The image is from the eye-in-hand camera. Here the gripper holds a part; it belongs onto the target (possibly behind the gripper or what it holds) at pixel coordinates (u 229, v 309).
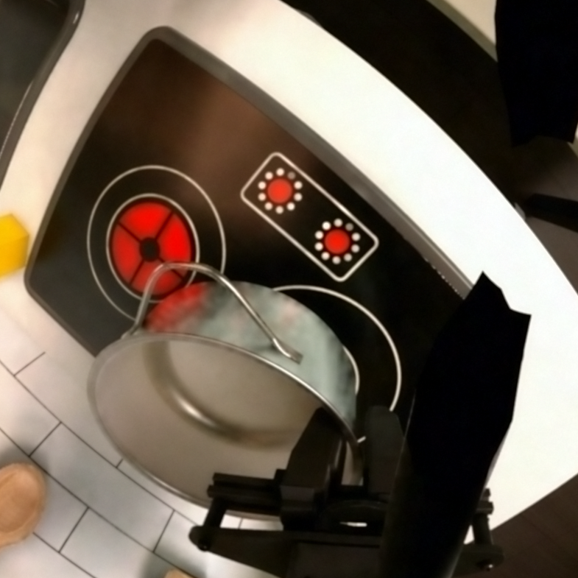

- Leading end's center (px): x=248, y=368
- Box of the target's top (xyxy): [27, 35, 517, 512]
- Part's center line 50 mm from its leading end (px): x=215, y=449
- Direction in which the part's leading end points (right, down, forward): [0.09, -0.66, 0.75]
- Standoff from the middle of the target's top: 21.6 mm
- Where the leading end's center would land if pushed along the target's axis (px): x=260, y=349
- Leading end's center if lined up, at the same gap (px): x=214, y=325
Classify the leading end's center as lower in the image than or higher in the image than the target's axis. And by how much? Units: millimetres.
Lower, 23.0 mm
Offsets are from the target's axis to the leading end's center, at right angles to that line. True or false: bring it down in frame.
False
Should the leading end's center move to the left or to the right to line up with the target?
Left
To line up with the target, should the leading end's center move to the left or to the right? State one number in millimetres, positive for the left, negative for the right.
14.6
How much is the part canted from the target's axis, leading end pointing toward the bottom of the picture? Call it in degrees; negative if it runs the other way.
-13
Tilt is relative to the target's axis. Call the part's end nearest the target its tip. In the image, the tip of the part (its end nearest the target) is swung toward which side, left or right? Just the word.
right
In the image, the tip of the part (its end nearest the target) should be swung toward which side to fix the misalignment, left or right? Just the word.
left
